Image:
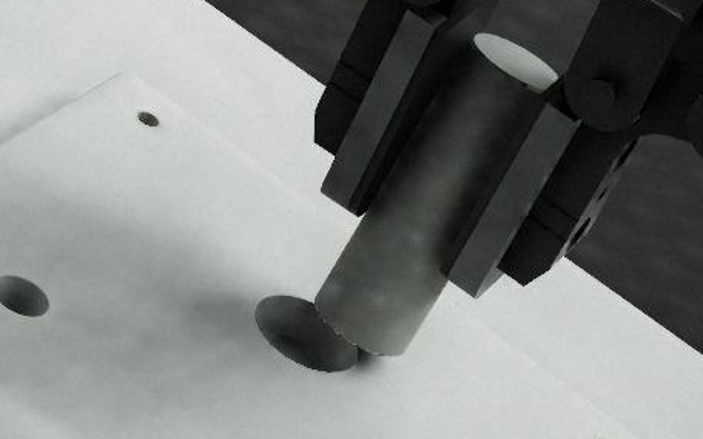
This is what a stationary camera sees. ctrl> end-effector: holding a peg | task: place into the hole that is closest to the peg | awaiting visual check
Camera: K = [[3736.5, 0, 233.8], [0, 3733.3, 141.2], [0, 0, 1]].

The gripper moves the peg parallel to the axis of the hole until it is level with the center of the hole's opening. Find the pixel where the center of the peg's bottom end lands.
(348,345)

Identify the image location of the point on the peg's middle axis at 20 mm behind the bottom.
(422,221)

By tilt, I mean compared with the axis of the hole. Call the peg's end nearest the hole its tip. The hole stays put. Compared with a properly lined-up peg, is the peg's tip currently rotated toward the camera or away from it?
The tip is rotated 10° toward the camera.

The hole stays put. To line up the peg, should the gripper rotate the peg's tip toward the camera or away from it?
Rotate the tip 10° away from the camera.

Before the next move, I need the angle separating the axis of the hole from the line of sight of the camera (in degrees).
58

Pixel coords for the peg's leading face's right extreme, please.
(404,353)

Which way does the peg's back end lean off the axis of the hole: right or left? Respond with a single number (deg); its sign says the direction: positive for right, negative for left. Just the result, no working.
+1

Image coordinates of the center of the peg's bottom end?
(358,326)

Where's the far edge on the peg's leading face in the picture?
(368,309)

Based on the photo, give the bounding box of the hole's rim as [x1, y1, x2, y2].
[255, 295, 357, 371]

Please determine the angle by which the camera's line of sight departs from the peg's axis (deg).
68

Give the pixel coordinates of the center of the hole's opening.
(306,332)

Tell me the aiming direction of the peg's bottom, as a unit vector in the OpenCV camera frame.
[-0.47, 0.81, 0.34]

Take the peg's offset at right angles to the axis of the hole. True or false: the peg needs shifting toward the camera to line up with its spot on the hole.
True

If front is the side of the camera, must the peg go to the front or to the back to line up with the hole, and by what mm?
To the front, 2.9 mm.
